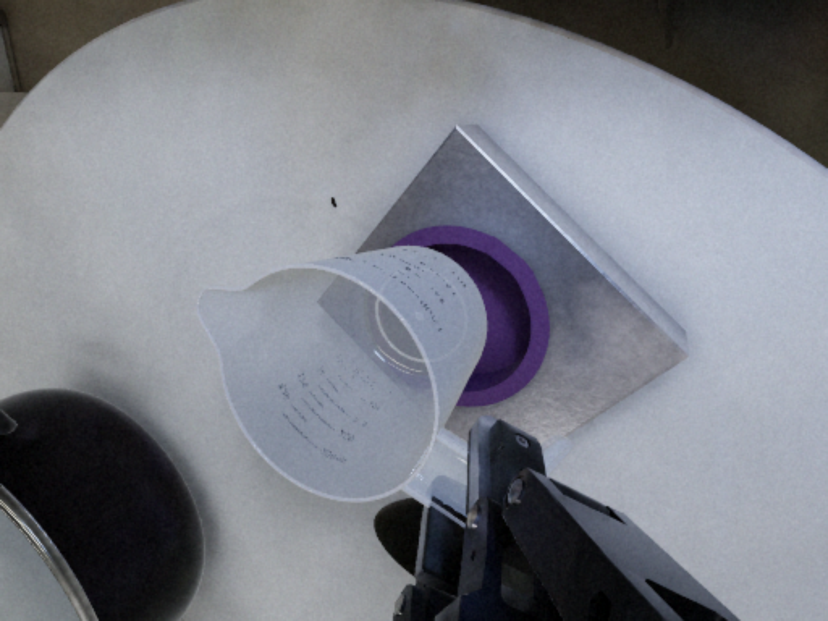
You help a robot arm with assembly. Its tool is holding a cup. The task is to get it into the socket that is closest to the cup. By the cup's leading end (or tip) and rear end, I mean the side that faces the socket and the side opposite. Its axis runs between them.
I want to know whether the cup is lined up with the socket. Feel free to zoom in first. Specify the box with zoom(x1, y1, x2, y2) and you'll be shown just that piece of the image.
zoom(280, 170, 590, 480)
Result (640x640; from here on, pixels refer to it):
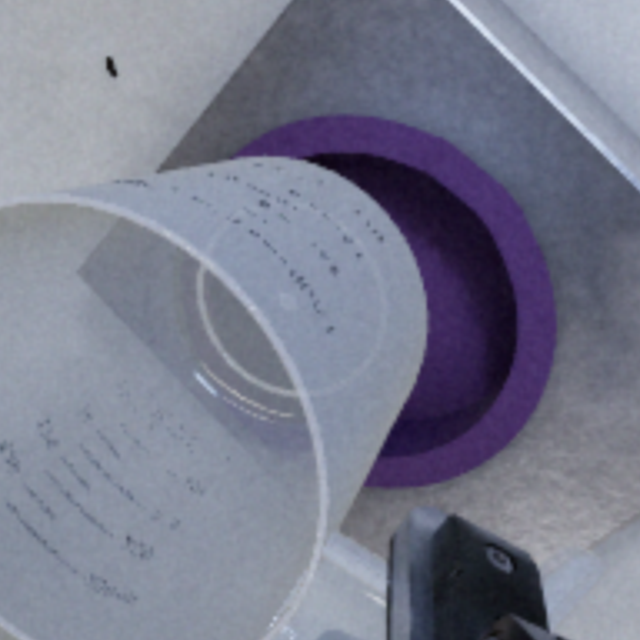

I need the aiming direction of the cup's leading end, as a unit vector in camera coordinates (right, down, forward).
[0.39, -0.27, 0.88]

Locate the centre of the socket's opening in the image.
(355, 312)

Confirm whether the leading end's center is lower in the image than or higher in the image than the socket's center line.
higher

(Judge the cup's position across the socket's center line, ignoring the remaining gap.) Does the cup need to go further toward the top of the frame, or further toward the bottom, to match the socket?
Further toward the bottom

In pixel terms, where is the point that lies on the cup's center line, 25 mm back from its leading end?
(243, 334)

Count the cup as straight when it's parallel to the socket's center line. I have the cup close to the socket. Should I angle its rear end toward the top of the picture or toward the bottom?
Bottom

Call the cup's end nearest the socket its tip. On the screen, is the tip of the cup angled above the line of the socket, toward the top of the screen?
No

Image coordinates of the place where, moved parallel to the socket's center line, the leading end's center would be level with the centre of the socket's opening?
(299, 292)

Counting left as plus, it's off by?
13.8 mm

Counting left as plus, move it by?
-13.8 mm

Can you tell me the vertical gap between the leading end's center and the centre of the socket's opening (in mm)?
5.7

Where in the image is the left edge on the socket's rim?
(209, 288)

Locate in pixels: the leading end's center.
(289, 300)

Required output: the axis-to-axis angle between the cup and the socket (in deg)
3
